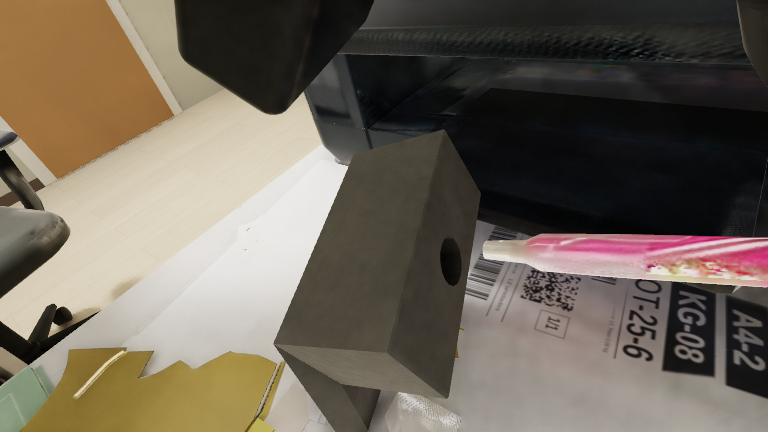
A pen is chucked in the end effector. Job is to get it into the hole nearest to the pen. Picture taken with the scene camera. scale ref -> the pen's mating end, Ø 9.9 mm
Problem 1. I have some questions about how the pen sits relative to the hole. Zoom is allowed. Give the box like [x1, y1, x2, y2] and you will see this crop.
[350, 160, 610, 420]
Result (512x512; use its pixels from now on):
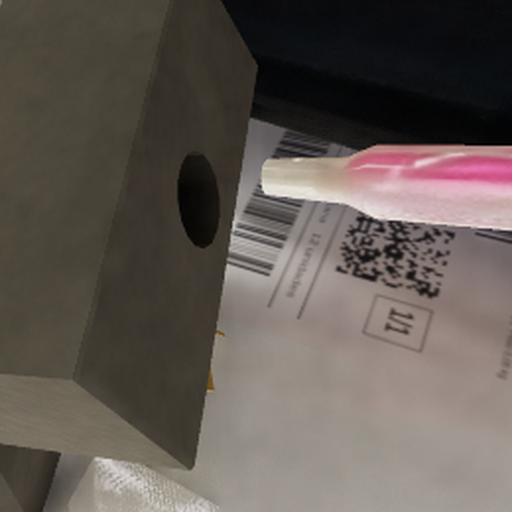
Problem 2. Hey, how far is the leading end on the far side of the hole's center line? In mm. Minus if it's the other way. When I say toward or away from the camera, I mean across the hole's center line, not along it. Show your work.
Leading end at [268, 176], hole at [199, 199]
Gap along the axis ≈ 12.7 mm
Pushed straight in, it lands at [189, 183]
Its miss has a component of 8.9 px to the near side
Scale that way ≈ 2.77 px/mm
Offset = 8.9 / 2.77 = 3.2 mm
Answer: -3.2
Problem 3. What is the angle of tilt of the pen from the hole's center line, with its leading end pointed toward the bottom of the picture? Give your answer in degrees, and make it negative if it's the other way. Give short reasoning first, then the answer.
Leading end at [268, 176]
20 mm back along its center line: [414, 183]
If it were straight, that would be at [414, 164]
The difference has a component of 18.7 px toward the bottom of the picture
At about 7.69 px/mm, that's 18.7 / 7.69 = 2.4 mm
Its tail end leans asin(2.4 / 20) = 7° that way, so its leading end points toward the top of the picture
Answer: -7
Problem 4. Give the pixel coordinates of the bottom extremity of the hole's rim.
[204, 248]
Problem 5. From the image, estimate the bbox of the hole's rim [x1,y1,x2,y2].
[177, 151, 219, 247]
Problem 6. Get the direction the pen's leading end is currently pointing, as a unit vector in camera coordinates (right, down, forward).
[-0.80, 0.01, 0.60]
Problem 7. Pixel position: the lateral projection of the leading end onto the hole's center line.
[277, 193]
